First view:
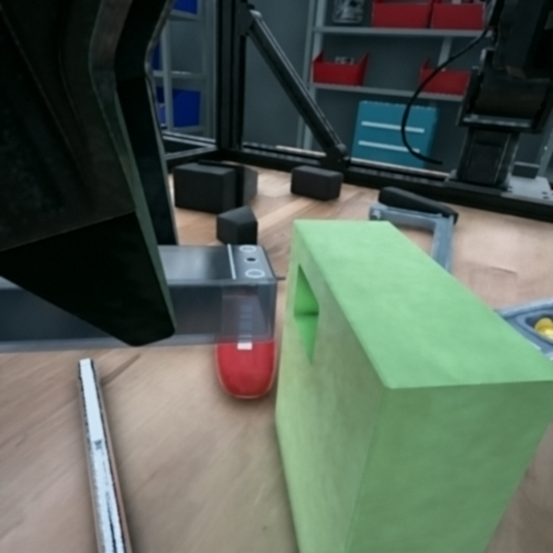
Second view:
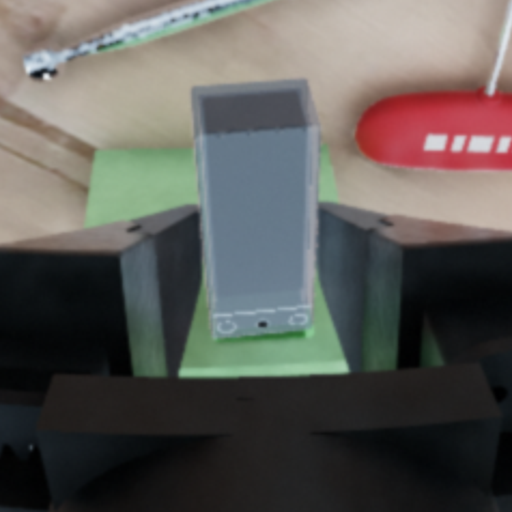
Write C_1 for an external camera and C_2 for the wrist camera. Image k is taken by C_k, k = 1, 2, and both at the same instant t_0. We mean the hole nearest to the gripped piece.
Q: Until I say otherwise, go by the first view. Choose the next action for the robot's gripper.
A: Turn the gripped piece 3° clockwise, as seen from its rear end. Move the gripped piece 5.7 mm toward the bottom of the picture and 4.8 mm away from the viewer. Then push it straight in.

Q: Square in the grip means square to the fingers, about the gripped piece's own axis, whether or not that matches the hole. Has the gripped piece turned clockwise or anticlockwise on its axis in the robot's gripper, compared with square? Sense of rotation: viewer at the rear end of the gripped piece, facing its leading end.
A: Anticlockwise

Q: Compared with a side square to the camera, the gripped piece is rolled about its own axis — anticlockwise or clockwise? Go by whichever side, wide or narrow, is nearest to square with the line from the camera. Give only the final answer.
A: Clockwise
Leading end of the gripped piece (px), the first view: [269, 290]
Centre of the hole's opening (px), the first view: [304, 311]
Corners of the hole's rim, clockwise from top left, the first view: [298, 261], [320, 306], [311, 368], [293, 314]
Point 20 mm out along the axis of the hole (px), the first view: [232, 312]
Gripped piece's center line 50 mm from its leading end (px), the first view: [63, 294]
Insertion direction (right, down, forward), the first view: [0.99, 0.00, 0.16]
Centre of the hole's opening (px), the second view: [261, 312]
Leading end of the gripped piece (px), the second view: [258, 309]
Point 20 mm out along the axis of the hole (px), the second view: [261, 262]
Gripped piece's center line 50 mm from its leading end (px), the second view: [254, 158]
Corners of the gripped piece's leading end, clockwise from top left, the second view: [206, 288], [302, 278], [313, 330], [211, 340]
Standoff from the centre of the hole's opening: 10.5 mm
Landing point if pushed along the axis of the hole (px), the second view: [258, 334]
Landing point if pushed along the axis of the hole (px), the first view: [308, 290]
